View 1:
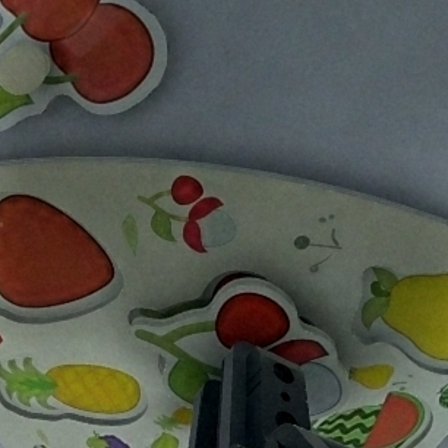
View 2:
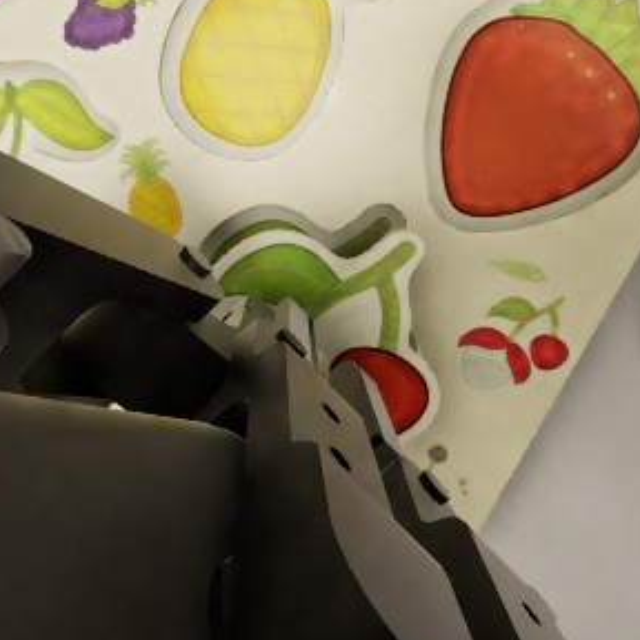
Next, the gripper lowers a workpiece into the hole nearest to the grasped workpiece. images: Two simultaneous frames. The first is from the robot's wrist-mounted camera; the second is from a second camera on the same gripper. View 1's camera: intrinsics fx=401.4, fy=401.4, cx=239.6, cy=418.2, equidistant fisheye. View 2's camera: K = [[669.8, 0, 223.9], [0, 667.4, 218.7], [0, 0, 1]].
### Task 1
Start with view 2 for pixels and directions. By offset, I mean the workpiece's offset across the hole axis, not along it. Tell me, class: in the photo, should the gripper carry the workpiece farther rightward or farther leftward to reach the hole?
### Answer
It should carry it farther leftward.

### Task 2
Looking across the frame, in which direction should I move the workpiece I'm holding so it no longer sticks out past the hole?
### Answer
To the left.

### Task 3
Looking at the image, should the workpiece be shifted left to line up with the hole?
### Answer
Yes

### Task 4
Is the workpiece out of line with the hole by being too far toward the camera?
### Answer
No

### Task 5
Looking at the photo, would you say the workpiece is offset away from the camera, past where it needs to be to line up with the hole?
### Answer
Yes
